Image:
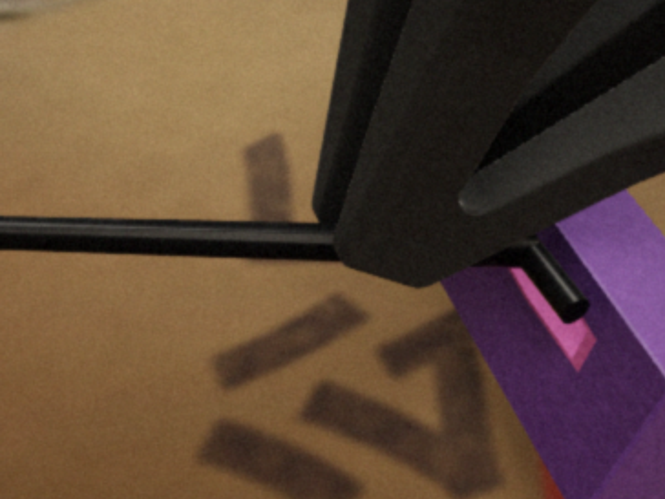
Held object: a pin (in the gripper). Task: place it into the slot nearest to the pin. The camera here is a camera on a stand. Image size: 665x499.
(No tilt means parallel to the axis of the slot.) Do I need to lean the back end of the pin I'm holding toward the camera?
No.
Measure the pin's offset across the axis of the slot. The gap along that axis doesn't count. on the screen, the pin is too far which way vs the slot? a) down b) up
b
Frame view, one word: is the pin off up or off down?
up
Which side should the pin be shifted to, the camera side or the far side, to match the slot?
The far side, 4.6 mm.
